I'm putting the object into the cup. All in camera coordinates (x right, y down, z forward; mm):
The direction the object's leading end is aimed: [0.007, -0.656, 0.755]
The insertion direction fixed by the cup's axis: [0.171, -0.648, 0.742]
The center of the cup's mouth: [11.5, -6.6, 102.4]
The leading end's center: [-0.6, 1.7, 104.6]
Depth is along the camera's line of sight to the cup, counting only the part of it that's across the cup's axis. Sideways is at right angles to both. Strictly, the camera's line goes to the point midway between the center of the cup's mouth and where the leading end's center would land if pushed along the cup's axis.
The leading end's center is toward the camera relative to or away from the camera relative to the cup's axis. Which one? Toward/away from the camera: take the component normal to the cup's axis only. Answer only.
Away
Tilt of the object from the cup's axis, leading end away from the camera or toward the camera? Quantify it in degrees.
Away, 1°
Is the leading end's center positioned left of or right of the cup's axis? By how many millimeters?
Left, 10.3 mm
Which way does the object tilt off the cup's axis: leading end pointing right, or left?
Left
